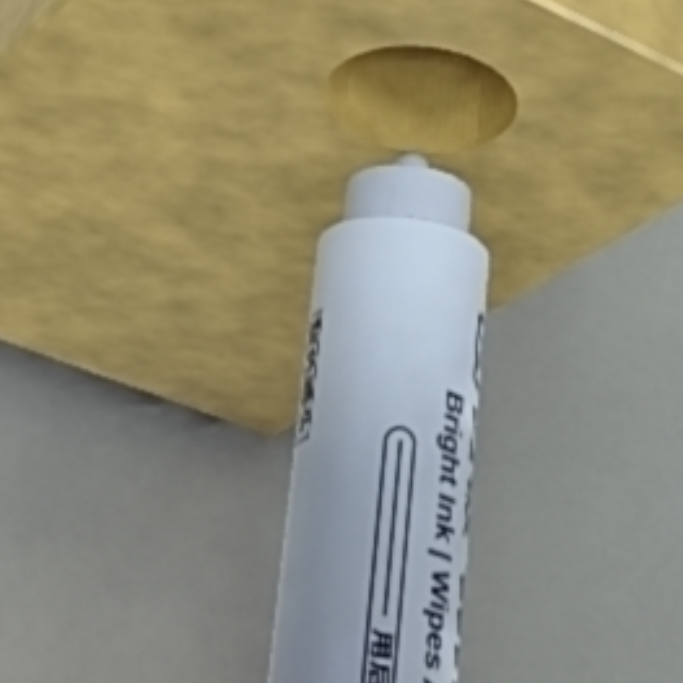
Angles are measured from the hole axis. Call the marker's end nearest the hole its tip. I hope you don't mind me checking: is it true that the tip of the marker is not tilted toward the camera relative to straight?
No
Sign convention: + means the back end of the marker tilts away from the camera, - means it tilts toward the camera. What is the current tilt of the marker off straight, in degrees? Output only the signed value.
+7
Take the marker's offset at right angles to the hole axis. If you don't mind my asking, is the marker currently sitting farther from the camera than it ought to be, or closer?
farther
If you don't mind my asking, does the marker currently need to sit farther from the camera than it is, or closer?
closer
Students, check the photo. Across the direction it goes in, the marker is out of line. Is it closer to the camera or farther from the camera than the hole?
Farther
